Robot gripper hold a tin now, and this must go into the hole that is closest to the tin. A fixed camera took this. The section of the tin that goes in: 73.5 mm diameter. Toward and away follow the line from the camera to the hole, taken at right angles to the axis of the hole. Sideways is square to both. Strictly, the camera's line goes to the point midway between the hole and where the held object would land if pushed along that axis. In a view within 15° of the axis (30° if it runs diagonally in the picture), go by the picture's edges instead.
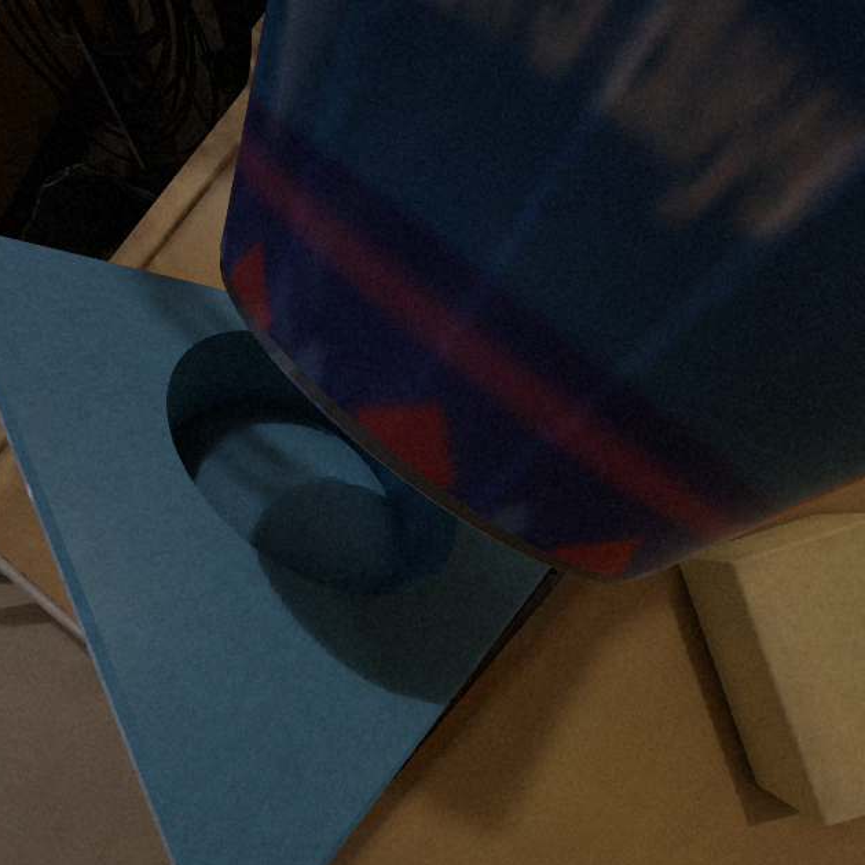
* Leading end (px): (449, 388)
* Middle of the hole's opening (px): (341, 443)
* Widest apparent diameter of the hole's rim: 334 px
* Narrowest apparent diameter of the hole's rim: 203 px
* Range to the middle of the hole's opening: 8.3 cm
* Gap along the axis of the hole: 29 mm
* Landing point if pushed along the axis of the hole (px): (353, 488)
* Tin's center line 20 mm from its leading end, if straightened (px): (576, 255)
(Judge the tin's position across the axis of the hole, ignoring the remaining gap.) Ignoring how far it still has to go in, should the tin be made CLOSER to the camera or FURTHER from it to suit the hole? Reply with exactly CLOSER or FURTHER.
FURTHER
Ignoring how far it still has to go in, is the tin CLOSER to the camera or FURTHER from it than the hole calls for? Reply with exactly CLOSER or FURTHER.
CLOSER
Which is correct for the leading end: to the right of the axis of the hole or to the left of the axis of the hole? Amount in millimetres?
9 mm right
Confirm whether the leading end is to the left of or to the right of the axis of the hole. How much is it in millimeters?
9 mm right
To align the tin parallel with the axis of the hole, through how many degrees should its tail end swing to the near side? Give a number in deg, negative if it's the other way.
6
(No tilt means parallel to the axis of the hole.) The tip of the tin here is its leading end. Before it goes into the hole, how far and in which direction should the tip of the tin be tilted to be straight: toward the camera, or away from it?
6° away from the camera
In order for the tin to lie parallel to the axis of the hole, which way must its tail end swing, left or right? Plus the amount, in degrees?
6° right
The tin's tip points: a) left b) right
b
